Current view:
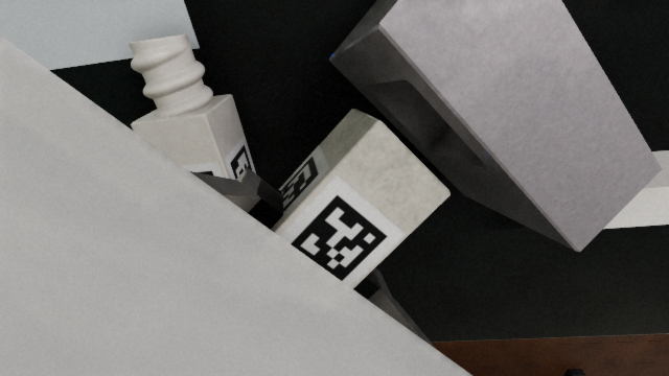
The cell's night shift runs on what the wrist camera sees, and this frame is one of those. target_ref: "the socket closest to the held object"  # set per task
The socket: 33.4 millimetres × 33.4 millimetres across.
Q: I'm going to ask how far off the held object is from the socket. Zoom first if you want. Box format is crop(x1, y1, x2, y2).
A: crop(270, 0, 600, 330)
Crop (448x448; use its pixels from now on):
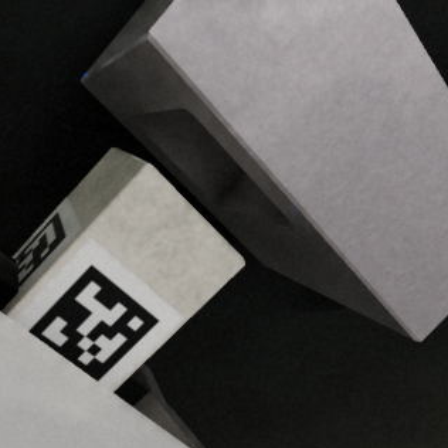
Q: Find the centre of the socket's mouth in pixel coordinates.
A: (203,167)
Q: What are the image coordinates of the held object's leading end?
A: (174,198)
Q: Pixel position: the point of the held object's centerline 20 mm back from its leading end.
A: (112,262)
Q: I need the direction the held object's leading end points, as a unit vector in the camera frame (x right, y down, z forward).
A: [0.68, -0.72, -0.16]
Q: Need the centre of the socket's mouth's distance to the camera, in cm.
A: 9.3 cm
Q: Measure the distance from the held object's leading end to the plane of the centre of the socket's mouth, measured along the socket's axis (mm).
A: 9.1 mm
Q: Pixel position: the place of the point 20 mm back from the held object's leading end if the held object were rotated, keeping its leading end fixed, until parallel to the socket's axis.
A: (115,266)
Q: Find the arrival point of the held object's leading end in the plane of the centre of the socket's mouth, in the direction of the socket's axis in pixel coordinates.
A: (202,166)
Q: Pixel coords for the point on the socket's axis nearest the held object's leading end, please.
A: (175,198)
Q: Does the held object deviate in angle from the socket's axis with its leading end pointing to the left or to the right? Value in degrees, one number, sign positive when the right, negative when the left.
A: 2.7
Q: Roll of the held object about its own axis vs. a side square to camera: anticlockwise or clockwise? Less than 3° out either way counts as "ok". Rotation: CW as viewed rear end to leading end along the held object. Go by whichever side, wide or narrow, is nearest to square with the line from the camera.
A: Clockwise
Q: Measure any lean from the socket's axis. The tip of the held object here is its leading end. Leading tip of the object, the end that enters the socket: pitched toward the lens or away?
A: Toward the lens
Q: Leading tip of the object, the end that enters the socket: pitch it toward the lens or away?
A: Away
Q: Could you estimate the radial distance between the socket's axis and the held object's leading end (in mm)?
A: 0.6 mm
